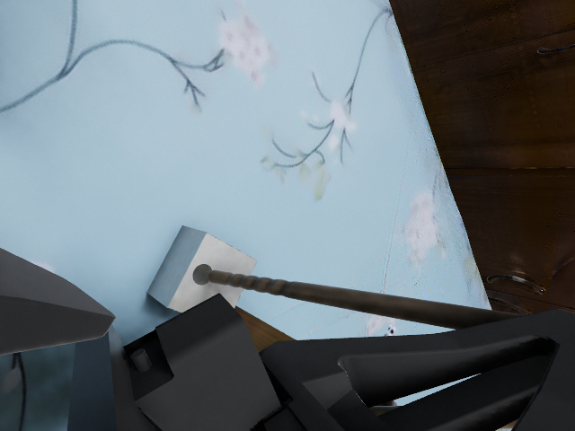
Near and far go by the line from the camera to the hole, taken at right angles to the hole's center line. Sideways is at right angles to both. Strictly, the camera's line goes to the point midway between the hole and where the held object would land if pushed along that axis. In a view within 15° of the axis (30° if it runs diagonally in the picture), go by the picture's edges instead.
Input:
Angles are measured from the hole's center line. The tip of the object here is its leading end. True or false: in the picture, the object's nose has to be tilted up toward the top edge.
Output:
True

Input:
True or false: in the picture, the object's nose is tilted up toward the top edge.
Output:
False

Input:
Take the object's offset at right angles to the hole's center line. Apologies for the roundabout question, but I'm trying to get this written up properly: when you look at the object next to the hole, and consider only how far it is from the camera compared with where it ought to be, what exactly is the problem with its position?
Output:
It's too far from the camera

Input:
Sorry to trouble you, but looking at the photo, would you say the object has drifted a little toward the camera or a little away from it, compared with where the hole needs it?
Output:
away

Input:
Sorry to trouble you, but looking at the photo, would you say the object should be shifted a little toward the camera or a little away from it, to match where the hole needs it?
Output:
toward
